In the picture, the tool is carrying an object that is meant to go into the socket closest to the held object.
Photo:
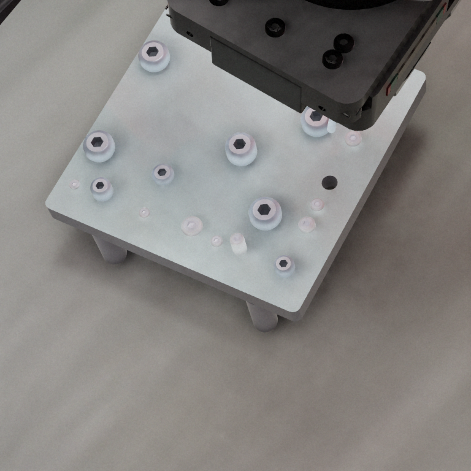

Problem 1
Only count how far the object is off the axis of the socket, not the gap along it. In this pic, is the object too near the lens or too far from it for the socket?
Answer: Too far
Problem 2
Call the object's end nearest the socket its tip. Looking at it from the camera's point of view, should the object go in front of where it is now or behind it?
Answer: front
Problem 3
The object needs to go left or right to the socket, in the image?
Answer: Left
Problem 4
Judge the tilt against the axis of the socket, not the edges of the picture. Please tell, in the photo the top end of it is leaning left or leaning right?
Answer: right
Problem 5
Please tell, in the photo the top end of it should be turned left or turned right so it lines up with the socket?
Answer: left
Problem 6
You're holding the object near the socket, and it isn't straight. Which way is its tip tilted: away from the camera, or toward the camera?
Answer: away
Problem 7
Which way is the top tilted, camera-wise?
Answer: Toward the camera.
